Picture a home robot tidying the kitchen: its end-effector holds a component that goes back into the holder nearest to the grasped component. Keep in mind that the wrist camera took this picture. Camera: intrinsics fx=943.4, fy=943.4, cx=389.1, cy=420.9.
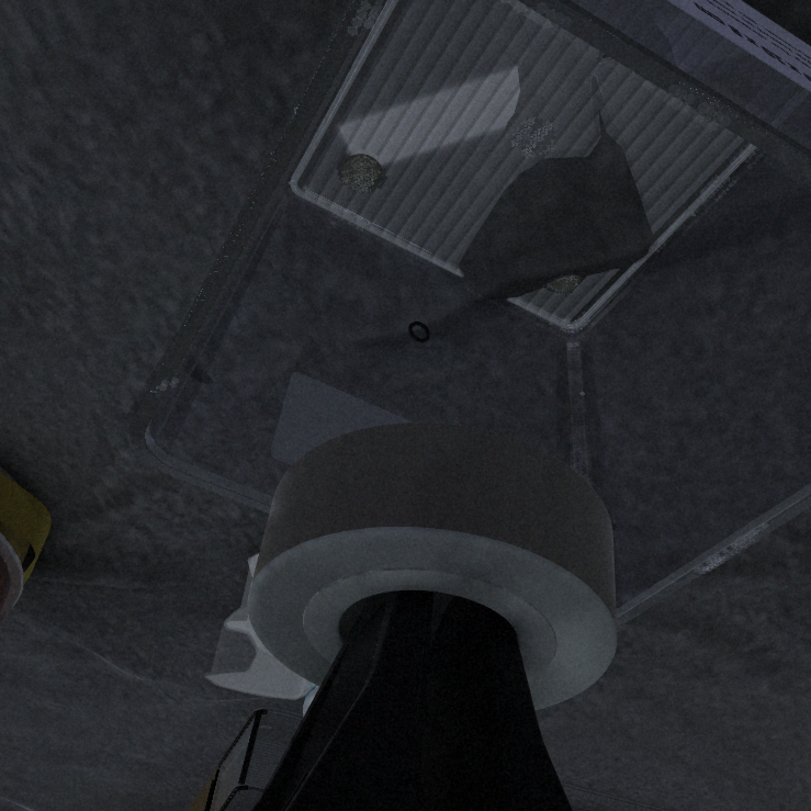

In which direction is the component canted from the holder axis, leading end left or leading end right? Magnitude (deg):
1 degree right

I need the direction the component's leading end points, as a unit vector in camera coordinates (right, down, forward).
[0.12, -0.74, 0.66]

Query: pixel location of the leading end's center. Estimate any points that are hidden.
[439, 534]

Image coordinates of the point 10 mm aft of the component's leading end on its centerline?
[433, 588]

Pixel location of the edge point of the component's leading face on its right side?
[611, 546]

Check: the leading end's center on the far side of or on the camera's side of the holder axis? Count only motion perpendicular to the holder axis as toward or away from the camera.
far side

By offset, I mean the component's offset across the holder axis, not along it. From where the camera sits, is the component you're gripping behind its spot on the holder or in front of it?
Behind

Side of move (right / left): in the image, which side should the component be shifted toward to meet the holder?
Right

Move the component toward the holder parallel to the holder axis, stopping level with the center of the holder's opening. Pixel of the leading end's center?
[443, 485]

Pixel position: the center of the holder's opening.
[535, 401]

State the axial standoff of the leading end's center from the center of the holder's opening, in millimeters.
9.8
